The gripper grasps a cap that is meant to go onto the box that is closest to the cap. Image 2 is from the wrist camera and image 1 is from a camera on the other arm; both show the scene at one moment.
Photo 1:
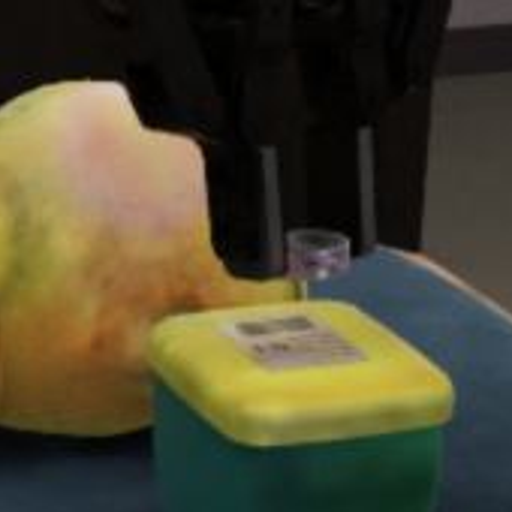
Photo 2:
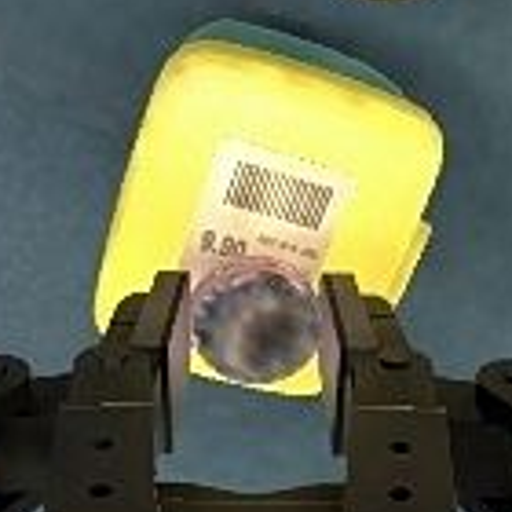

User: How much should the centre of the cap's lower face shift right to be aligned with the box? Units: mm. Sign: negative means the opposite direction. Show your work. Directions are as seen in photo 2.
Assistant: Leading end at (254, 312), box at (259, 253)
Gap along the axis ≈ 23.3 mm
Pushed straight on, it lands at (254, 258)
Its miss has a component of 5.4 px left
Scale that way ≈ 4.12 px/mm
Offset = 5.4 / 4.12 = 1.3 mm
Answer: 1.3
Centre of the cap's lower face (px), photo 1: (301, 268)
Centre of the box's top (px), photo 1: (297, 343)
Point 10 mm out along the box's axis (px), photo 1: (299, 310)
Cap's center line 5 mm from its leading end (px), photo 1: (300, 251)
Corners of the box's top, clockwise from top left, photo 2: (184, 79), (429, 157), (319, 391), (108, 335)
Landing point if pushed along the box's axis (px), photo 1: (296, 345)
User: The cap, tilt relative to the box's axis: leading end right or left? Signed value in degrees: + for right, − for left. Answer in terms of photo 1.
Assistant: 4
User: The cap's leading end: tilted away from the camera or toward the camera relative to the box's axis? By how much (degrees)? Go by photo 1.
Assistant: 3° toward
